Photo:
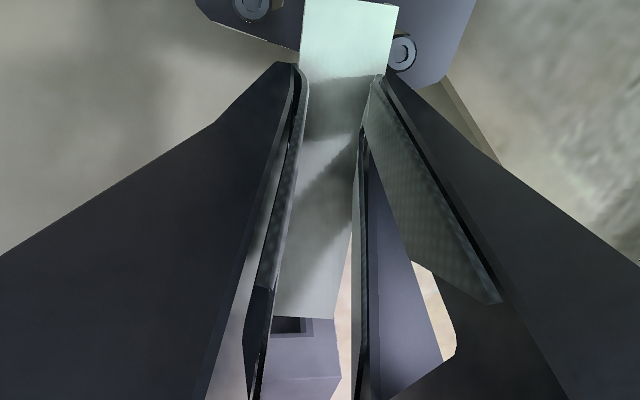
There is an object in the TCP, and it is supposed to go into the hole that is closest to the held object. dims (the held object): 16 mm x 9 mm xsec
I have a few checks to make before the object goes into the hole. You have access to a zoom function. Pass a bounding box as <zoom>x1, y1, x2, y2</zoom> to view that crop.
<zoom>60, 50, 410, 400</zoom>
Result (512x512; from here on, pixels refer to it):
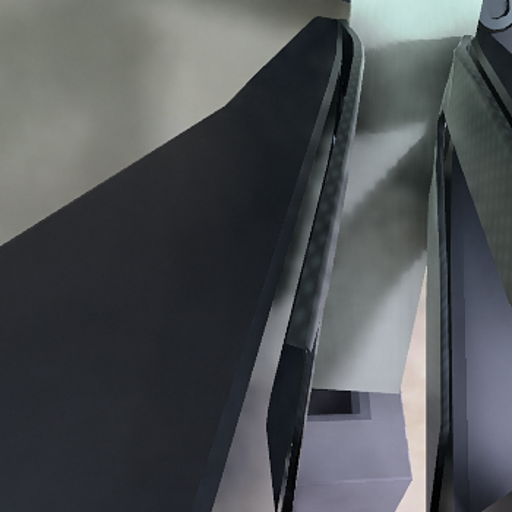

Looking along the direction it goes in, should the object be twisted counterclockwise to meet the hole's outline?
Yes.

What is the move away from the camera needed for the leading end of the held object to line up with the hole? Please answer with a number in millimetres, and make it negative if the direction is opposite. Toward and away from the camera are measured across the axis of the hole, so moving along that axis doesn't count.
+5.0

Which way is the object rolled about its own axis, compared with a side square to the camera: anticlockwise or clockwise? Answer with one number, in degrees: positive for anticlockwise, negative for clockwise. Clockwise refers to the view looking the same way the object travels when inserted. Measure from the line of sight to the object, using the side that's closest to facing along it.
+6.9

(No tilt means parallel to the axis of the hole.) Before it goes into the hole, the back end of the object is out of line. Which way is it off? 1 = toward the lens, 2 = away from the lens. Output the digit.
2

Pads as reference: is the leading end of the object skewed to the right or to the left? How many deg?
Left, 0.4°
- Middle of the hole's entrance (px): (315, 388)
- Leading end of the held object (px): (354, 372)
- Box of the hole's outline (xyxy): [270, 363, 360, 416]
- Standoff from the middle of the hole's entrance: 19.2 mm
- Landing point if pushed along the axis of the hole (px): (344, 416)
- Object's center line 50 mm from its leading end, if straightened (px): (401, 177)
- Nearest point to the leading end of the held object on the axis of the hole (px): (322, 342)
